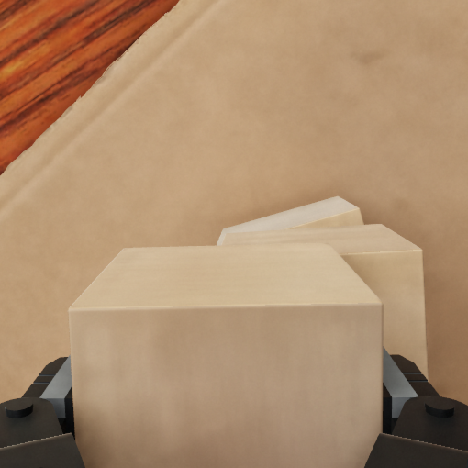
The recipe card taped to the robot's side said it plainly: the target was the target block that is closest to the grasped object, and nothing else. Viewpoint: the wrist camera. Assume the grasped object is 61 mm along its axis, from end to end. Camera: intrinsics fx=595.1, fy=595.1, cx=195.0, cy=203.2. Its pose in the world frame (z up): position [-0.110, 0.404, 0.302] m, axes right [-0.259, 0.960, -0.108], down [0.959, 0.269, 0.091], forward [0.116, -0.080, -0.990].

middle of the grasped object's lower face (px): [227, 341]
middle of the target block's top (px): [322, 352]
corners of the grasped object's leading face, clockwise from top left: [122, 247], [329, 242], [331, 434], [131, 435]
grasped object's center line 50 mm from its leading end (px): [227, 424]
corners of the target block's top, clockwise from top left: [212, 259], [424, 247], [433, 447], [226, 450]
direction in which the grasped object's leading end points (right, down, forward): [0.05, -0.12, 0.99]
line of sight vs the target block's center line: 19.9°
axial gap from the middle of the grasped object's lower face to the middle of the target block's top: 0.0038 m
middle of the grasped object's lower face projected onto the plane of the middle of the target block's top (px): [228, 337]
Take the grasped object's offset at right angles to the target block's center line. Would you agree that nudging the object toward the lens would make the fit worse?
Yes
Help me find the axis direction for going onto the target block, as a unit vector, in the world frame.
[0.00, 0.00, -1.00]
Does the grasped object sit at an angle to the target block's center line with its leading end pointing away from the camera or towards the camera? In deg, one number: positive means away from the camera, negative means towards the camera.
-1.7
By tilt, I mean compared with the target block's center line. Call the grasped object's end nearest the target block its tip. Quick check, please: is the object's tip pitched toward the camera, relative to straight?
Yes
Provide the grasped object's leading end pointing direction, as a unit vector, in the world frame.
[-0.01, -0.06, -1.00]
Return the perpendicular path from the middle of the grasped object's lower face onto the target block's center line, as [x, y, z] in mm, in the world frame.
[-3.8, 27.8, 0.0]
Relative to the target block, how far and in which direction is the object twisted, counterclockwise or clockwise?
It's twisted 2.4° clockwise.
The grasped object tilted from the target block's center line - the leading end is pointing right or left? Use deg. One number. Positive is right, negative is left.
-2.9
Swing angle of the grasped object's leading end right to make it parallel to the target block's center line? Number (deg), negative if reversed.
+2.9
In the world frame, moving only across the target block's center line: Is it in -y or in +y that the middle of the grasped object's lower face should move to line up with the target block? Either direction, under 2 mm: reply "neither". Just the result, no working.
+y
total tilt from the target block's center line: 3.4°
